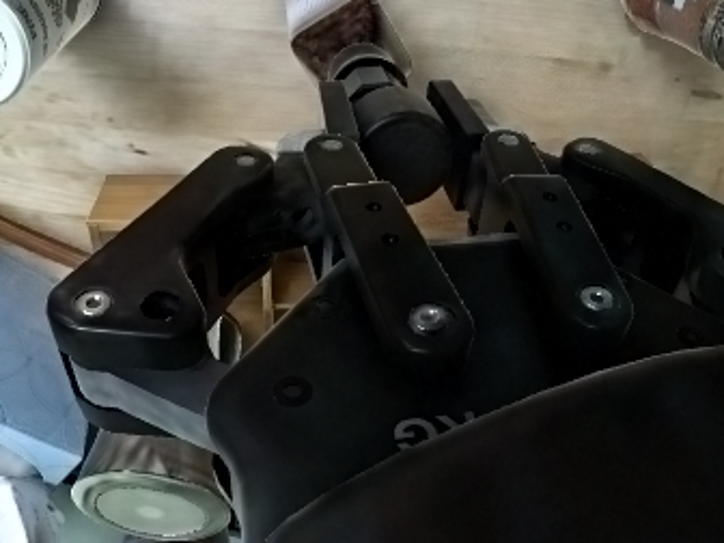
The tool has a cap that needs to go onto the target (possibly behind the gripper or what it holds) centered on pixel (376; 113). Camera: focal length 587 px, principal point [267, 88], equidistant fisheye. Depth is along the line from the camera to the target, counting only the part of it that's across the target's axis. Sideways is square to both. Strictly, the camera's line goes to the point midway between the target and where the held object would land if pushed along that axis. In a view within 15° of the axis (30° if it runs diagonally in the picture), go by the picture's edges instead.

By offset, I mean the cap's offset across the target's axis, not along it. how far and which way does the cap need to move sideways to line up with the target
1.8 mm left

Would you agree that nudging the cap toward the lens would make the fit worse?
Yes

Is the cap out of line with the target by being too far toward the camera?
Yes
